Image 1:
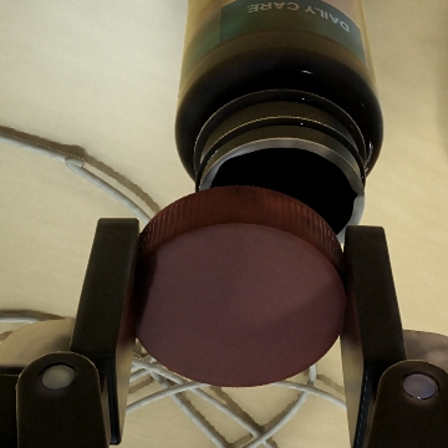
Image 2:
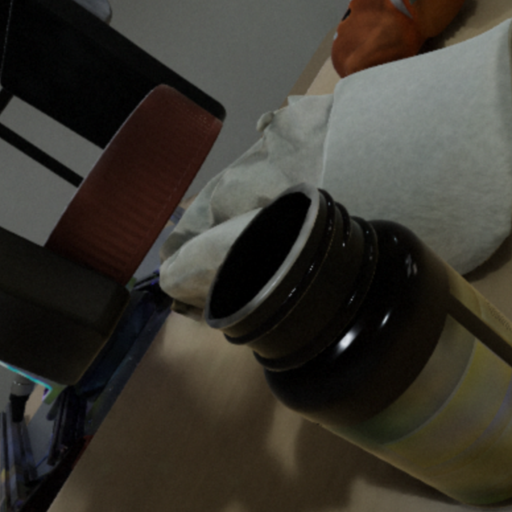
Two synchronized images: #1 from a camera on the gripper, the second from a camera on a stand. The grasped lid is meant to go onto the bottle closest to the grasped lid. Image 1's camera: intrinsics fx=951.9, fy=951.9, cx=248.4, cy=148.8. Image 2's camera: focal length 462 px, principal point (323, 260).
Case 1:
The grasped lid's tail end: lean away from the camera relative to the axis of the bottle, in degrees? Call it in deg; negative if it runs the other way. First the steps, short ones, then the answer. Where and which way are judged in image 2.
If it were straight, the grasped lid would be seen about 82° from end-on
It's seen about 87° from end-on
Its tail end leans 87 - 82 = 5° further from the camera, so its leading end points nearer to the camera
=> 5
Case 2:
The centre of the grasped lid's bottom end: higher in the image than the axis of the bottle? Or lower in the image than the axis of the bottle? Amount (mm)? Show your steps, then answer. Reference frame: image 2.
Leading end at (157, 224), bottle at (256, 250)
Gap along the axis ≈ 19.3 mm
Pushed straight on, it lands at (245, 283)
Its miss has a component of 33.3 px toward the bottom of the picture
Scale that way ≈ 5.15 px/mm
Offset = 33.3 / 5.15 = 6.5 mm
=> 6.5 mm lower
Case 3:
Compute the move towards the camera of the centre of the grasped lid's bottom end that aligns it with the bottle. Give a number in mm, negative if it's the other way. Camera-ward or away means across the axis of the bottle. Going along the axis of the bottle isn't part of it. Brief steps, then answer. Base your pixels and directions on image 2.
Image 2: leading end at (157, 224), bottle at (256, 250)
Image 1: leading end at (237, 272), bottle at (281, 205)
Let g be the gap along the axis, d the offset away from image 2's camera, and s the offset downward in image 2
s ≈ 6.5 mm
In image 2 it looks 16.3 mm out along the axis: 0.95 g + 0.32 d - 0.01 s = 16.3
In image 1 it looks 12.5 mm out along the axis: 0.67 g - 0.52 d - 0.53 s = 12.5
Solving: g = 19.2 mm, d = -5.9 mm
=> -5.9
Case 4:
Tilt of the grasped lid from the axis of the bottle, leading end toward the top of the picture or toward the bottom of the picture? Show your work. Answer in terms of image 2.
Leading end at (157, 224)
10 mm back along its center line: (100, 191)
If it were straight, that would be at (102, 188)
The difference has a component of 4.1 px toward the bottom of the picture
At about 6.25 px/mm, that's 4.1 / 6.25 = 0.7 mm
Its tail end leans asin(0.7 / 10) = 4° that way, so its leading end points toward the top of the picture
=> Up
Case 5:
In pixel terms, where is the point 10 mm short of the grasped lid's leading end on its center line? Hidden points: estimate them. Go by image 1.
(237, 307)
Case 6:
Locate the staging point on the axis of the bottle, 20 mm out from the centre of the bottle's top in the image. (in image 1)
(283, 276)
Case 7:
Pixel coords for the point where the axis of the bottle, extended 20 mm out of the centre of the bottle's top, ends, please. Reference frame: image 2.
(171, 189)
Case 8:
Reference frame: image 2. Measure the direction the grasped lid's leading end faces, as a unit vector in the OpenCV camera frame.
[0.78, 0.50, 0.37]
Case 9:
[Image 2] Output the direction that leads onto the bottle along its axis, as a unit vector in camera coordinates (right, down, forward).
[0.71, 0.55, 0.44]
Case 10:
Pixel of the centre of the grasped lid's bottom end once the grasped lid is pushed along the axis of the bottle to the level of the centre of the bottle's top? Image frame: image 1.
(239, 205)
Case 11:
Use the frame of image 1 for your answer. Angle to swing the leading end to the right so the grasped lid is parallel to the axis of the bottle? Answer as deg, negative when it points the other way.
1
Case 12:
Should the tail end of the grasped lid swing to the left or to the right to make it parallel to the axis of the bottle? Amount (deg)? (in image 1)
1° left
